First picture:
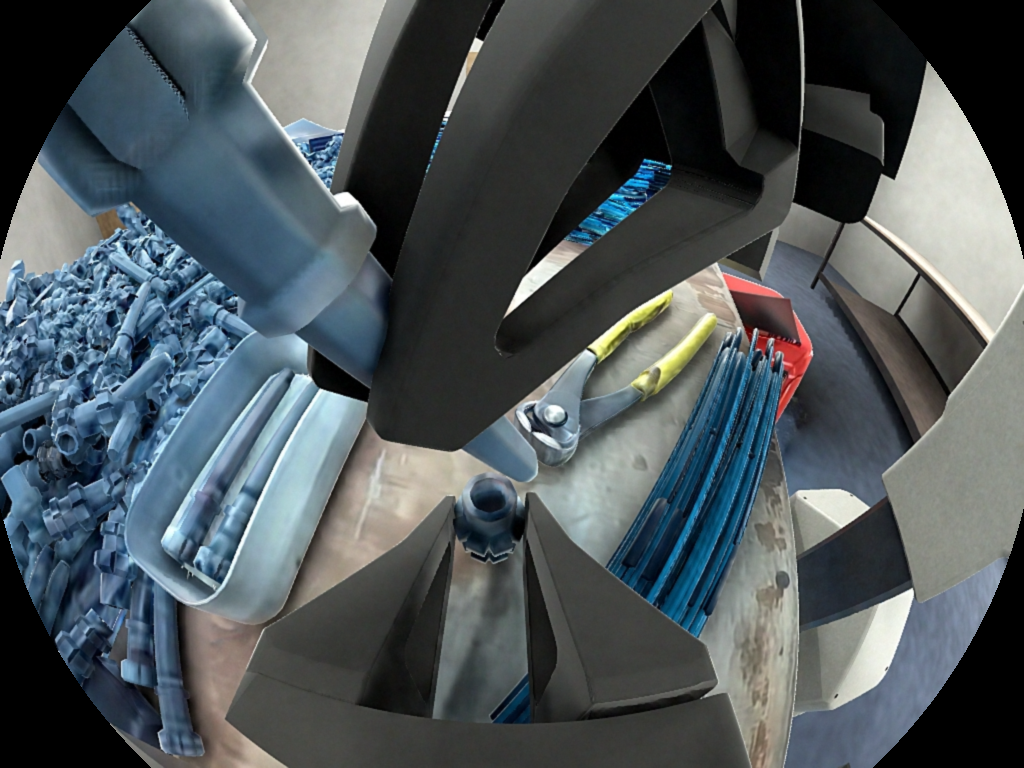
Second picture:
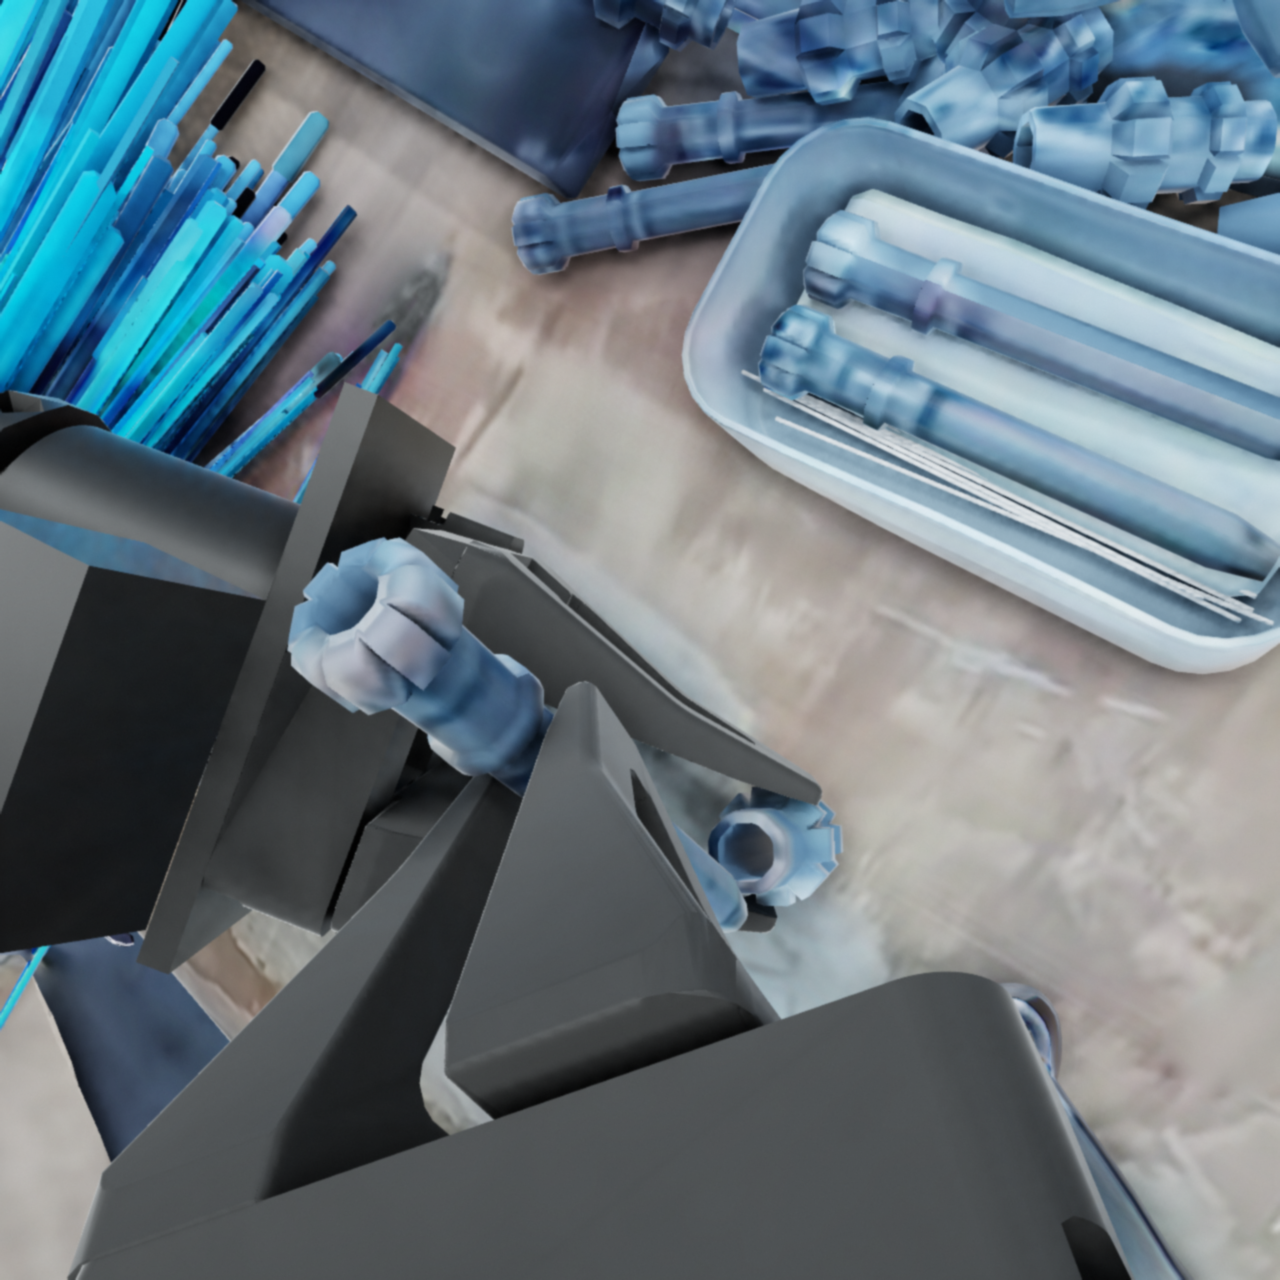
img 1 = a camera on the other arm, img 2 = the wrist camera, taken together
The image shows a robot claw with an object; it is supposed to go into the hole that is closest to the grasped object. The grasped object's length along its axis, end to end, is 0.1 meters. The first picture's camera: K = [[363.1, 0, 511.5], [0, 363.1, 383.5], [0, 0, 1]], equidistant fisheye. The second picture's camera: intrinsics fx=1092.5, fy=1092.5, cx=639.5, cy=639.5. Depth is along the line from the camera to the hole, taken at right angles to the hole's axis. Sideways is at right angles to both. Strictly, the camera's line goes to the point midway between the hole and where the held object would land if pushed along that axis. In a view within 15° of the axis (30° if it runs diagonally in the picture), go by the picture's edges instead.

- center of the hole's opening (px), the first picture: x=489, y=494
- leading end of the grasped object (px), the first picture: x=525, y=469
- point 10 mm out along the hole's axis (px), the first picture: x=489, y=477
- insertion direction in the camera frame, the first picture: [-0.06, 0.68, 0.73]
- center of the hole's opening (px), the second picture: x=745, y=852
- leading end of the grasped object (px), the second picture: x=729, y=913
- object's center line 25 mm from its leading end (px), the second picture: x=665, y=860
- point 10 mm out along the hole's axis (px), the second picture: x=727, y=857
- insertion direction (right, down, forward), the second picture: [0.39, 0.10, 0.91]
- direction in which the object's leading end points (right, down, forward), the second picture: [0.45, 0.51, 0.73]
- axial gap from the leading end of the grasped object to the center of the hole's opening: 8.7 mm
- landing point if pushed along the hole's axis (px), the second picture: x=744, y=906
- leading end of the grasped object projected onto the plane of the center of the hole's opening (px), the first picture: x=522, y=484

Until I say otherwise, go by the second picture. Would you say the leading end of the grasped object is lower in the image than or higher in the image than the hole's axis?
lower

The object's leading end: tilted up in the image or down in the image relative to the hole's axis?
down

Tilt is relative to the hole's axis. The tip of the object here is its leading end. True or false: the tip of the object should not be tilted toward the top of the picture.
False
